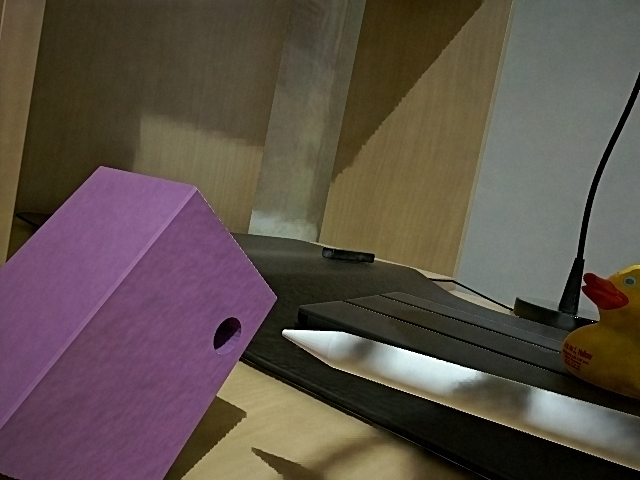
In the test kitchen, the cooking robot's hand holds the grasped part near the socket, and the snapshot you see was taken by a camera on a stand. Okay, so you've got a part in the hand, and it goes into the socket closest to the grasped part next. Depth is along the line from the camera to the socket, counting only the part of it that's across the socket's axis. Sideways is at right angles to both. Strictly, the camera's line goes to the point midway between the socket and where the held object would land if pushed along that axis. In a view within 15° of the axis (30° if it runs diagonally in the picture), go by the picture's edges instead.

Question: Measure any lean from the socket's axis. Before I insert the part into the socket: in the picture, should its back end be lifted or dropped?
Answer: Dropped
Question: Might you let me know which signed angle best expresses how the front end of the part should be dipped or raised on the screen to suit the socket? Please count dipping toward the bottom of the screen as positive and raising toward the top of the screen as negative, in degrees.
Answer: -3°
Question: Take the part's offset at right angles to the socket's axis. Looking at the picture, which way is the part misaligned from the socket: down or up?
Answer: Up
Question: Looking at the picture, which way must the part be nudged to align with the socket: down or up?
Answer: Down
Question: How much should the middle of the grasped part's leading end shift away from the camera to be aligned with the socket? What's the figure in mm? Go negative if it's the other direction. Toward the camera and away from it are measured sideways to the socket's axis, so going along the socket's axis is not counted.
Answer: -1.5
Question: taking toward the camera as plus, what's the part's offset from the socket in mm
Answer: -1.5 mm
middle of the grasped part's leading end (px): (283, 332)
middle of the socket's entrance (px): (227, 335)
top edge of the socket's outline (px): (235, 317)
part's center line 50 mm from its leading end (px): (471, 391)
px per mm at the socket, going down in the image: 3.7
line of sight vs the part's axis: 56°
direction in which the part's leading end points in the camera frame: [-0.83, -0.14, 0.54]
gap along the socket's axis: 15.6 mm
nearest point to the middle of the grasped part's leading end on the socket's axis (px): (270, 354)
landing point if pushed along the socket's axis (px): (240, 315)
